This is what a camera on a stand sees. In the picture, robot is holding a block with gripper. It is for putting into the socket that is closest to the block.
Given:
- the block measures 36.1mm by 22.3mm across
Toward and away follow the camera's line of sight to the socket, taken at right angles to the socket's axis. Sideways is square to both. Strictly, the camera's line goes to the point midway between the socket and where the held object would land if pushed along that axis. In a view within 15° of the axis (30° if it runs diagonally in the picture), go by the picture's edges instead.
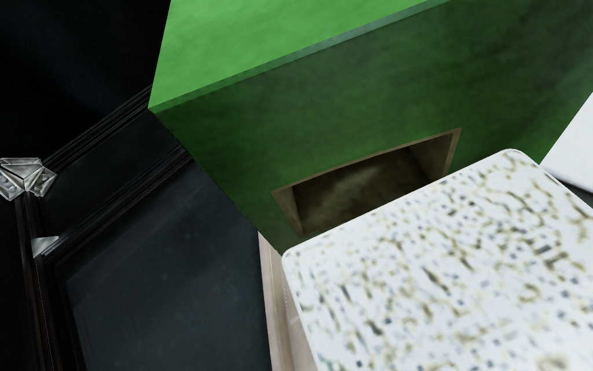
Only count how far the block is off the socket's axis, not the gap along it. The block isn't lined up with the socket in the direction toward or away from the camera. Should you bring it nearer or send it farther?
Farther

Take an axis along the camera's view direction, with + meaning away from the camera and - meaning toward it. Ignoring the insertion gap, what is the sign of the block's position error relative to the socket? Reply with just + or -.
-

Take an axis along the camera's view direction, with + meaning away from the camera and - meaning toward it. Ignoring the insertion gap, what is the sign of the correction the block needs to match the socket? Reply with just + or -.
+

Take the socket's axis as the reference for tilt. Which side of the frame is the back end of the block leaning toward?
Right
